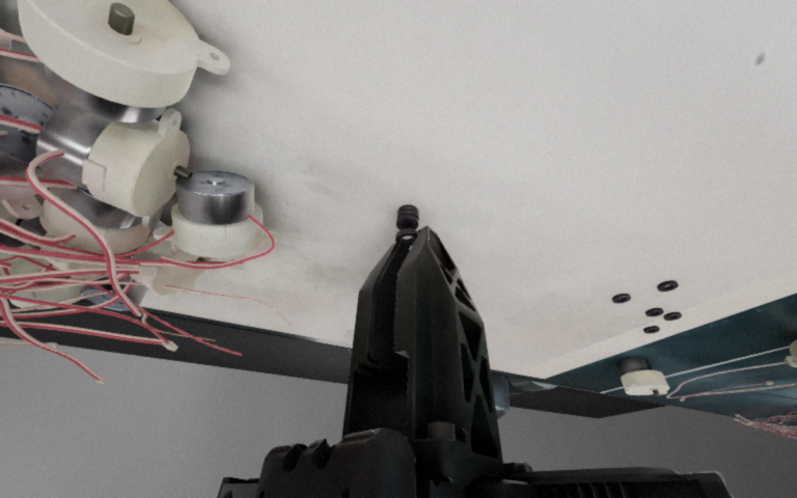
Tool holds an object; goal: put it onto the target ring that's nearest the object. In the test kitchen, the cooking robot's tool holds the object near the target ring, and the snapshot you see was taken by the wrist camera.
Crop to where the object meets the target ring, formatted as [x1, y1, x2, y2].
[350, 160, 460, 270]
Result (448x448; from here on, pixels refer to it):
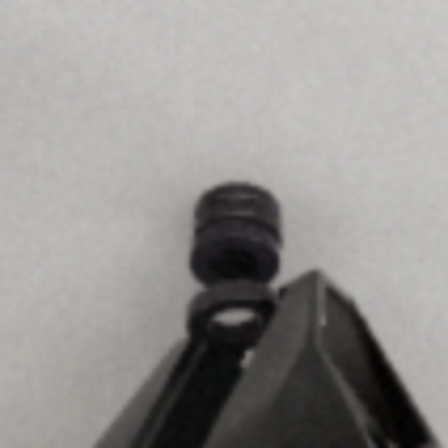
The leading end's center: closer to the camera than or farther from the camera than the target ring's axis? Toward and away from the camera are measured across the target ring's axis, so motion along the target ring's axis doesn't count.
closer
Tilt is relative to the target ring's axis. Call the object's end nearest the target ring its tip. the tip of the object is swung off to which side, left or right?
left
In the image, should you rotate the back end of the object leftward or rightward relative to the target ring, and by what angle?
Leftward, 6°
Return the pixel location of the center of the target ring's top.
(234, 266)
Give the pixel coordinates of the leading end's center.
(233, 308)
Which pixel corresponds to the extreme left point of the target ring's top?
(188, 265)
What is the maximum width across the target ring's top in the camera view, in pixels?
91 px
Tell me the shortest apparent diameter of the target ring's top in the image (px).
61 px
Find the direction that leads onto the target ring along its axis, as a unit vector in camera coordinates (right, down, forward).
[0.03, -0.79, 0.61]
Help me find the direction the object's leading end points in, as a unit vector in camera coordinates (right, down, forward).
[-0.08, -0.83, 0.55]
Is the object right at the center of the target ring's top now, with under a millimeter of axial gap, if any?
no
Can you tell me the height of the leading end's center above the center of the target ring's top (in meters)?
0.0095 m
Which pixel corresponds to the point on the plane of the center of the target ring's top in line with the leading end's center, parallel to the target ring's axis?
(234, 236)
